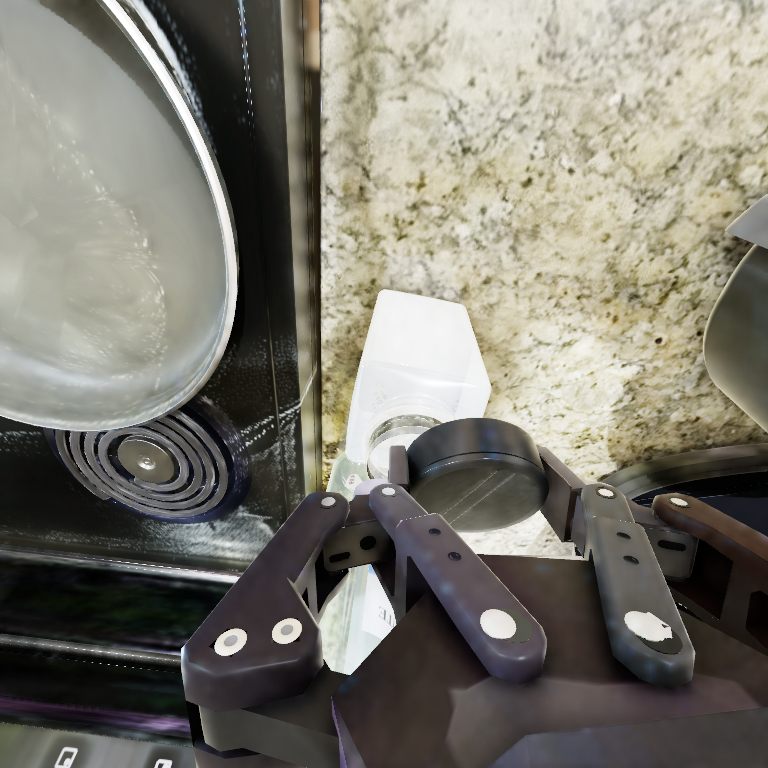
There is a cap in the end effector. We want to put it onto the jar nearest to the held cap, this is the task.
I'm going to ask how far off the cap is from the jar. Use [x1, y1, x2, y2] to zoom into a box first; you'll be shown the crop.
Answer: [280, 250, 680, 650]
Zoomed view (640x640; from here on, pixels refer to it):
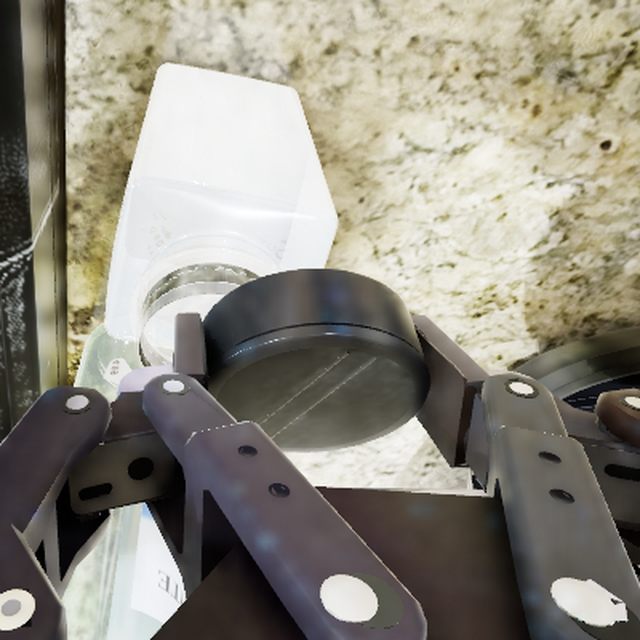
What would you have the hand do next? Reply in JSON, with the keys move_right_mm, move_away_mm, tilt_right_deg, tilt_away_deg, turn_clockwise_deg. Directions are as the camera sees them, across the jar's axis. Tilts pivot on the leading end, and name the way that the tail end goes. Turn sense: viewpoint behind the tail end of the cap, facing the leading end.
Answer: {"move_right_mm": -25.6, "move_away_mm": 20.4, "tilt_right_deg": -1, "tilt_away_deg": -12, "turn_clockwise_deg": 0}
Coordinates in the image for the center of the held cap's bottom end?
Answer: [302, 335]
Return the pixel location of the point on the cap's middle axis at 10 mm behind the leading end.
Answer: [307, 368]
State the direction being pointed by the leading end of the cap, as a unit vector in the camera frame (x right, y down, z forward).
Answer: [0.02, -0.69, 0.73]
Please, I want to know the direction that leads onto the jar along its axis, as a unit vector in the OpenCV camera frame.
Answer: [0.07, -0.52, 0.85]
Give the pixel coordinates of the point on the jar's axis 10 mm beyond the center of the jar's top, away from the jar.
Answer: [212, 376]
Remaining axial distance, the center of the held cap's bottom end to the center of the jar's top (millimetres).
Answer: 16.6 mm
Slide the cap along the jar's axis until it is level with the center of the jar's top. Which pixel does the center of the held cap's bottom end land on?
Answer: [295, 296]
